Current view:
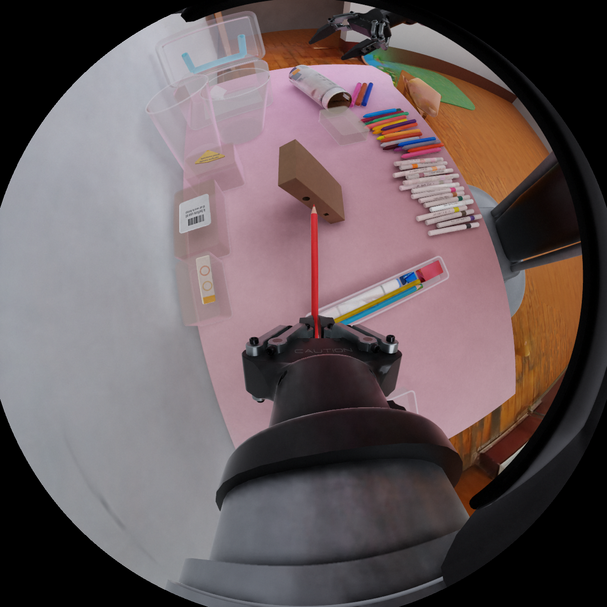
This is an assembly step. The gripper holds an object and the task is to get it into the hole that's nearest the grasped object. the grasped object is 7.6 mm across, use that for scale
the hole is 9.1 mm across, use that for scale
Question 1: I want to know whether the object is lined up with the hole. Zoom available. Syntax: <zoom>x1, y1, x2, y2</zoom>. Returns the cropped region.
<zoom>270, 150, 370, 250</zoom>
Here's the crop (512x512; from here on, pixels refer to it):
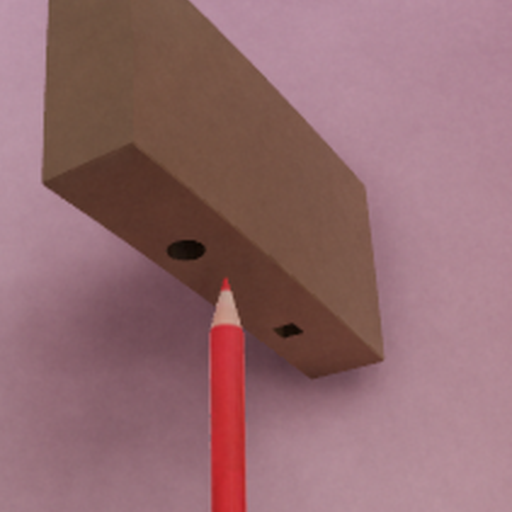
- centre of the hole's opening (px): (186, 250)
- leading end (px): (225, 279)
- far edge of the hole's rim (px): (186, 260)
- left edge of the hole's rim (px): (165, 251)
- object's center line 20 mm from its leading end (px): (226, 358)
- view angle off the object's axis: 63 degrees
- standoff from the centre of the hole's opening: 10 mm
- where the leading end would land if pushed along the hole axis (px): (223, 243)
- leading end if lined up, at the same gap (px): (187, 285)
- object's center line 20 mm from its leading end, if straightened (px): (229, 356)

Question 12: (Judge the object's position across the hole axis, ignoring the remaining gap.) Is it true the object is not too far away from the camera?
Yes

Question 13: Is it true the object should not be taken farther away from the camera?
No

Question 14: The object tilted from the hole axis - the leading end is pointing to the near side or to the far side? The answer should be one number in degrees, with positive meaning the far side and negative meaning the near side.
-4

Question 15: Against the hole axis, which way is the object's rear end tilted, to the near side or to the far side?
far side

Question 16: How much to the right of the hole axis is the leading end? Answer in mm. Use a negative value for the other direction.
9

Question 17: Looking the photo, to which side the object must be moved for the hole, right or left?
Left
